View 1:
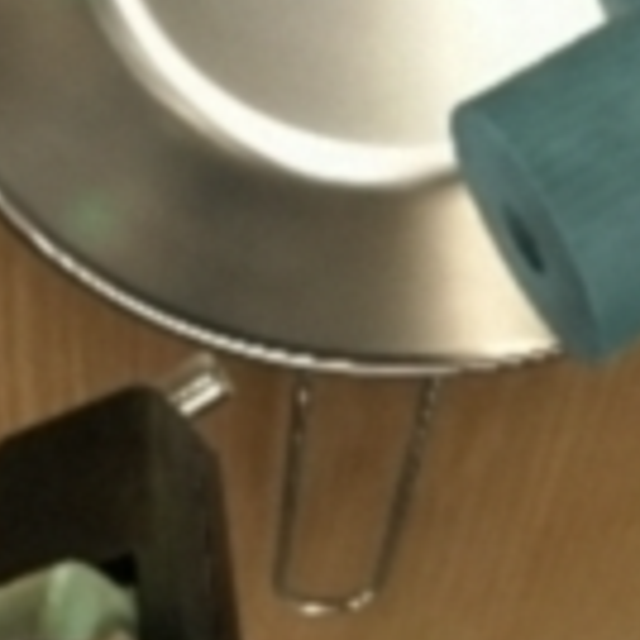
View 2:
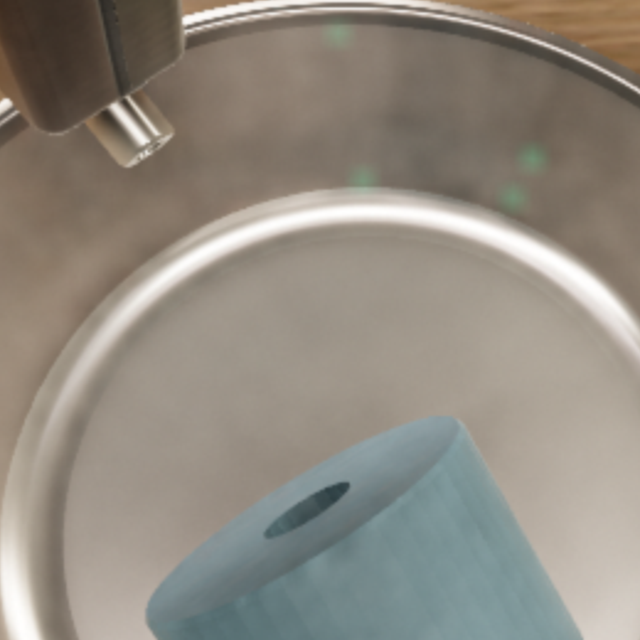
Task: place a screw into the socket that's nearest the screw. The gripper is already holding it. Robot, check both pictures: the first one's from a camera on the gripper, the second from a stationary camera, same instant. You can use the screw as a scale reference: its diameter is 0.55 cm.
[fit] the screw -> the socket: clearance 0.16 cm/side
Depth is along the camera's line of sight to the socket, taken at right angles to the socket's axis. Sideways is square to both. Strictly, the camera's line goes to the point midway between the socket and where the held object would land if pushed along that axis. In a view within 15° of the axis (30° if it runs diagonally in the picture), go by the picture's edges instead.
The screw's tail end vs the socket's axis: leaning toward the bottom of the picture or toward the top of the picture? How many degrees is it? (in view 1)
down, 5 deg
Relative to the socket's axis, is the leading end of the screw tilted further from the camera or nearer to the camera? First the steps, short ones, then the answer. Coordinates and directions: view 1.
If it were straight, the screw would be seen about 92° from end-on
It's seen about 100° from end-on
Its tail end leans 100 - 92 = 8° further from the camera, so its leading end points nearer to the camera
=> nearer
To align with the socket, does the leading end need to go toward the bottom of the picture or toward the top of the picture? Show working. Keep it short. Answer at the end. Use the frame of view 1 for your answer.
Leading end at (218, 373), socket at (522, 238)
Gap along the axis ≈ 34.9 mm
Pushed straight in, it lands at (515, 212)
Its miss has a component of 25.4 px toward the top of the picture
Scale that way ≈ 9.4 px/mm
Offset = 25.4 / 9.4 = 2.7 mm
=> down
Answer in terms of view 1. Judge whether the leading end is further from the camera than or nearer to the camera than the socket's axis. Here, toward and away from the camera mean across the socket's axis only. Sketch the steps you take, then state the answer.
View 1: leading end at (218, 373), socket at (522, 238)
View 2: leading end at (150, 150), socket at (307, 509)
Let g be the gap along the axis, d the offset away from view 1's camera, and s the offset downward in view 1
s ≈ -2.7 mm
In view 1 it looks 33.4 mm out along the axis: 0.98 g + 0.22 d = 33.4
In view 2 it looks 4.0 mm across the axis (right is positive): -0.77 d - 0.64 s = 4.0
Solving: g = 34.7 mm, d = -3.0 mm
=> nearer
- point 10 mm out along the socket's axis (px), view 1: (441, 283)
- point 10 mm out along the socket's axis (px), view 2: (251, 415)
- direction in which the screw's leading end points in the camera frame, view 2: [0.59, 0.79, 0.17]
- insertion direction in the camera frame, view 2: [0.47, 0.87, 0.14]
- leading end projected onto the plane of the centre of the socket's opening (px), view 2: (345, 484)
